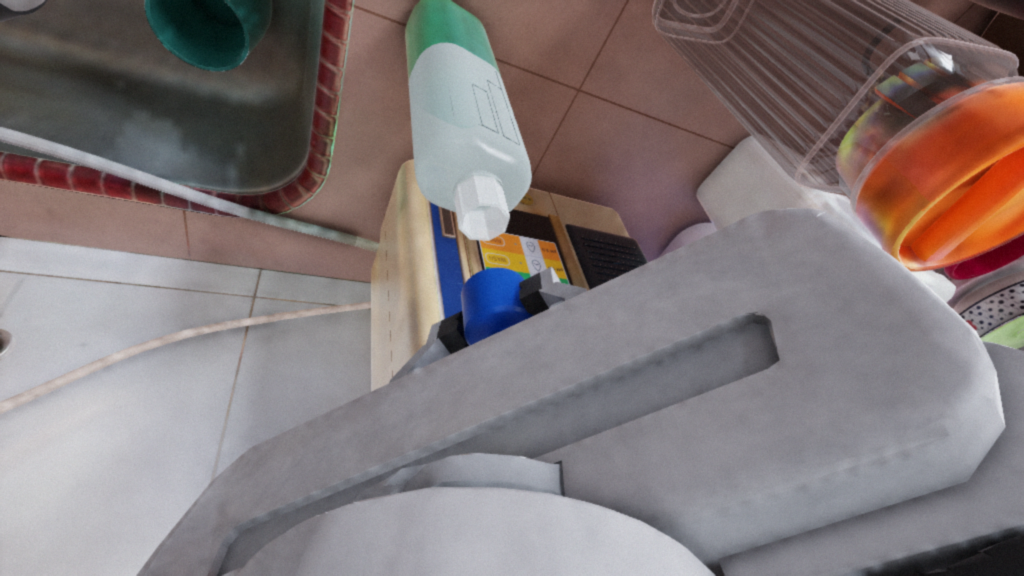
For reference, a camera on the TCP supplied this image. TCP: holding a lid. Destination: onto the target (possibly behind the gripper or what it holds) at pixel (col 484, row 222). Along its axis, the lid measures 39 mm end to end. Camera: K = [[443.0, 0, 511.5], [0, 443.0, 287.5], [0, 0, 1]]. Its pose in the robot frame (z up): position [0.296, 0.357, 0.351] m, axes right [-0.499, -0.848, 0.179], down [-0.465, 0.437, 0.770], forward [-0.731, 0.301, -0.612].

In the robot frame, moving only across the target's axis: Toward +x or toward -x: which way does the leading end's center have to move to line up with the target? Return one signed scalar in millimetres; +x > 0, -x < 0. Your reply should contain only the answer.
11.0

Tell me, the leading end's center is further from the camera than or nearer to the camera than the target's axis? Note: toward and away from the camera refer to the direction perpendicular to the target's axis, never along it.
Further

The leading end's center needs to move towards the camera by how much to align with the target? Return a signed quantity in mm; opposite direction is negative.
12.9

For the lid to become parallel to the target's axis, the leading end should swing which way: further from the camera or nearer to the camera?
Nearer

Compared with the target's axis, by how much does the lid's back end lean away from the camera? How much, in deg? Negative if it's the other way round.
-10

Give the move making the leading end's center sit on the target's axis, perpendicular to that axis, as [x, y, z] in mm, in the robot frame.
[11.0, -7.0, 0.0]

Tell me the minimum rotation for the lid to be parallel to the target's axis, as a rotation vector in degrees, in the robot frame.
[-3, -9, 0]

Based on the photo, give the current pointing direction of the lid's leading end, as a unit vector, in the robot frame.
[-0.16, 0.06, -0.99]
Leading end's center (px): (494, 292)
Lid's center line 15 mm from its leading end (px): (498, 317)
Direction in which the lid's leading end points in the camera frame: [-0.14, -0.66, 0.74]
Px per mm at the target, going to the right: 2.2
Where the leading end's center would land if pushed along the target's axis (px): (484, 243)
